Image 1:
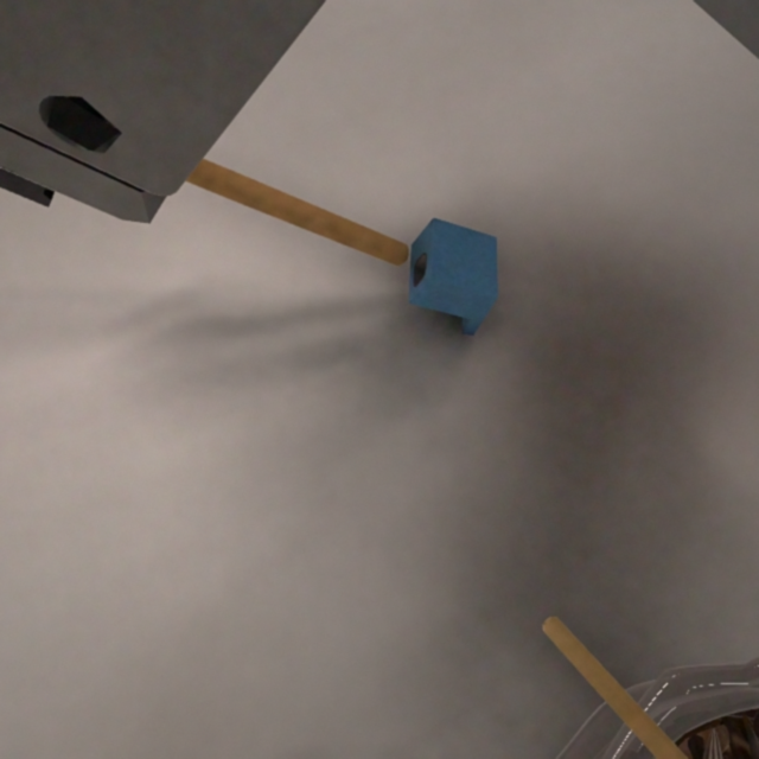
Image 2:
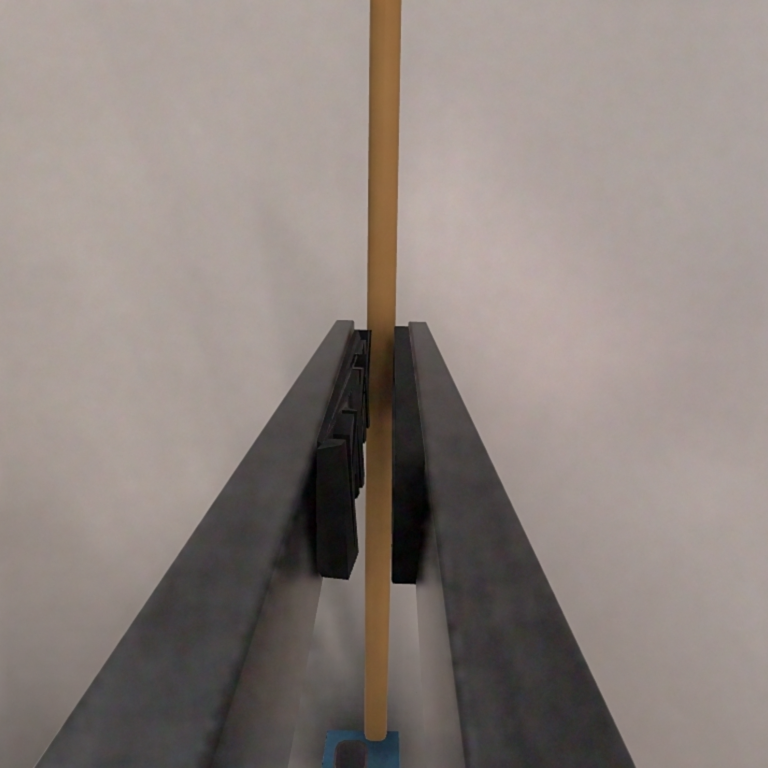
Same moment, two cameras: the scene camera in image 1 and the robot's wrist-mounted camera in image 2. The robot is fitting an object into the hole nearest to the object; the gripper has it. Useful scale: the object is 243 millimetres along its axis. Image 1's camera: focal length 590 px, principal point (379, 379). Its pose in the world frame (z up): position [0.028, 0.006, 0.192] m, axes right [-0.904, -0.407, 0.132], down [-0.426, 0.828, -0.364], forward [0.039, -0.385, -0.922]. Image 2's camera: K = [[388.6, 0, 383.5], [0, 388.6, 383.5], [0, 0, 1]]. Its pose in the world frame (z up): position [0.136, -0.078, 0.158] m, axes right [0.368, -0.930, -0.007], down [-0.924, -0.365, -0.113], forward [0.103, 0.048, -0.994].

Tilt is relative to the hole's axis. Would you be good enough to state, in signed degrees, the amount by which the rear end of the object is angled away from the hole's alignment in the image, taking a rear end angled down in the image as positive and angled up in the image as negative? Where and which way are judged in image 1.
-6°
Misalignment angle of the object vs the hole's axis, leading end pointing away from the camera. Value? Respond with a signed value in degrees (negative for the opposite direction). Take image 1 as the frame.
7
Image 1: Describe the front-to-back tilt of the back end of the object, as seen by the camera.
Leaning toward the camera
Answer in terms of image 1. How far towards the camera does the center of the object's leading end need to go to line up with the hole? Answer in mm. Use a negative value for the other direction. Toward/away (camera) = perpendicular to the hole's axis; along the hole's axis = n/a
8.7
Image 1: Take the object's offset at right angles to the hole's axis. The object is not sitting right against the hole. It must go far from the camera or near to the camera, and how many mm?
Near to the camera, by 8.7 mm.
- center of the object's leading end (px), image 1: (404, 256)
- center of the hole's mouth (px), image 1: (419, 269)
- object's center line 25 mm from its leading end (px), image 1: (339, 229)
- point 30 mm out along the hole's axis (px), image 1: (333, 246)
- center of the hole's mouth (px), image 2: (350, 757)
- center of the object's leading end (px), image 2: (375, 730)
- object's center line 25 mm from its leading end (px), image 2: (376, 672)
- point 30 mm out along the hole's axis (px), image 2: (350, 670)
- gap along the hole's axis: 3.5 mm
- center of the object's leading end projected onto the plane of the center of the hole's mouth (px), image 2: (375, 739)
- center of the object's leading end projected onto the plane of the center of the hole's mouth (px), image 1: (413, 258)
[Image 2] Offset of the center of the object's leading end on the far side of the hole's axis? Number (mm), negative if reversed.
4.9
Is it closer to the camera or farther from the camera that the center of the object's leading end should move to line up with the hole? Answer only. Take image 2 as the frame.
closer
